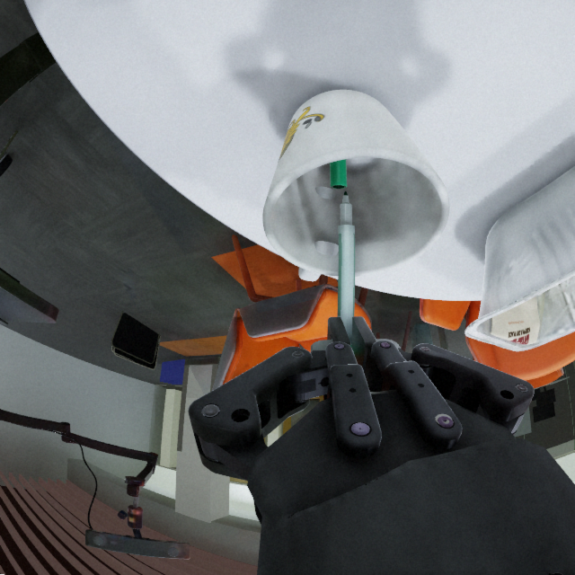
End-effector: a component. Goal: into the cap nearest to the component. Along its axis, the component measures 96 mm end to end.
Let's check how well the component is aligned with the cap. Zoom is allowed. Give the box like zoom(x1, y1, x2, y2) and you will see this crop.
zoom(300, 160, 400, 260)
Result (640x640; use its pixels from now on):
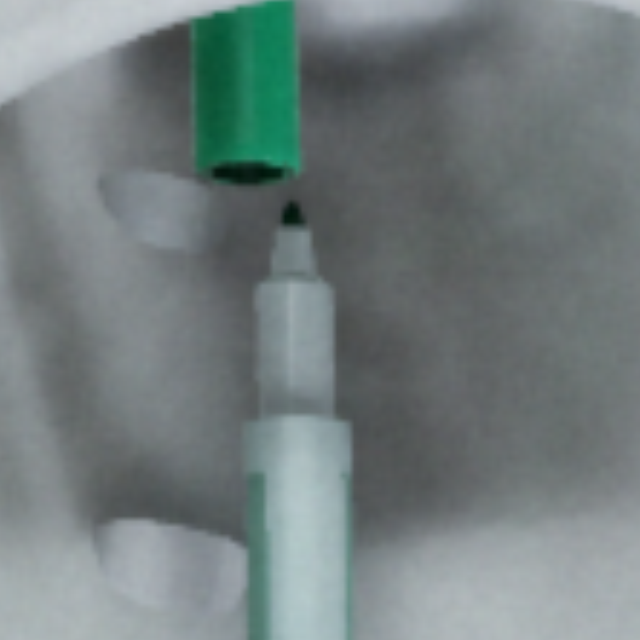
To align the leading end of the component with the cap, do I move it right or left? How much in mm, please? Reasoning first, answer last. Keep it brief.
Leading end at (291,200), cap at (248,172)
Gap along the axis ≈ 3.3 mm
Pushed straight in, it lands at (290,167)
Its miss has a component of 42.8 px right
Scale that way ≈ 10.56 px/mm
Offset = 42.8 / 10.56 = 4.1 mm
=> left, 4.1 mm
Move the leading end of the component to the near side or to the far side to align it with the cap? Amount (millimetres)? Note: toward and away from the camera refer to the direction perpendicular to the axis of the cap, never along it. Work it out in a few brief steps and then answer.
Leading end at (291,200), cap at (248,172)
Gap along the axis ≈ 3.3 mm
Pushed straight in, it lands at (290,167)
Its miss has a component of 4.9 px to the near side
Scale that way ≈ 2.89 px/mm
Offset = 4.9 / 2.89 = 1.7 mm
=> far side, 1.7 mm
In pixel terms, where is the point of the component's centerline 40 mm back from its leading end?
(299,624)
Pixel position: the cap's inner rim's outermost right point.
(286,172)
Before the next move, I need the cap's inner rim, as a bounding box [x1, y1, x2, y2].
[210, 162, 286, 182]
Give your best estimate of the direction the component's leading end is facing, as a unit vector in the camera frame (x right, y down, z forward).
[0.00, -1.00, -0.06]
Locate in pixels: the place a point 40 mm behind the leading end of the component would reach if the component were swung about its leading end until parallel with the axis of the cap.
(298,624)
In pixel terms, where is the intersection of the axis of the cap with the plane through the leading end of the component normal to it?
(249,205)
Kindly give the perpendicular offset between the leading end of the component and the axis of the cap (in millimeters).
4.4 mm
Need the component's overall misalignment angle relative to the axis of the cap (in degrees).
0°
